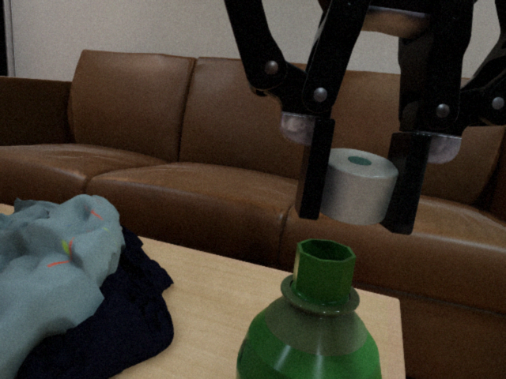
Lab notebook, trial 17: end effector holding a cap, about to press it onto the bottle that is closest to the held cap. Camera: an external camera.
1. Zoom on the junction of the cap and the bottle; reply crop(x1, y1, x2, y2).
crop(230, 110, 420, 300)
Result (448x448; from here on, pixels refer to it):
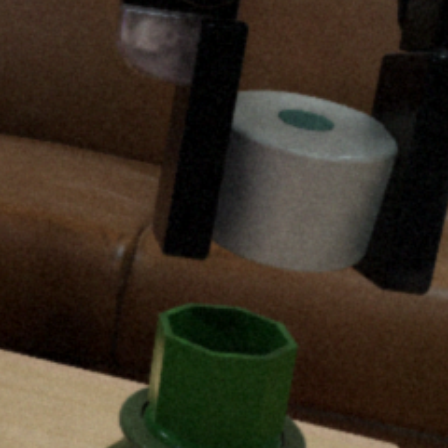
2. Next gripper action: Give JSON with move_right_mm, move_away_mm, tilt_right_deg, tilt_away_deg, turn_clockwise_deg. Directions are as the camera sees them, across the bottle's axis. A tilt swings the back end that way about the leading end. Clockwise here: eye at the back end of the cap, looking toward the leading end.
{"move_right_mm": -5.8, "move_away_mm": -3.2, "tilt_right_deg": -5, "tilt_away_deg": 10, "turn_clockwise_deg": 0}
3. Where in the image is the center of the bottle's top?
[226, 329]
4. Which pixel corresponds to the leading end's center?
[276, 230]
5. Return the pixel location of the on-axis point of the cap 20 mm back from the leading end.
[304, 123]
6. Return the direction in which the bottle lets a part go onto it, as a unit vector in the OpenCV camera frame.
[-0.09, 0.96, 0.25]
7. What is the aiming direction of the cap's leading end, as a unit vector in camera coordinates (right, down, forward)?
[-0.12, 0.90, 0.43]
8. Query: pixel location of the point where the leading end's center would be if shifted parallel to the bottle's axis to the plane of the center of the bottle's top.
[260, 329]
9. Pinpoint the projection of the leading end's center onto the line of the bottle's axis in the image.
[241, 229]
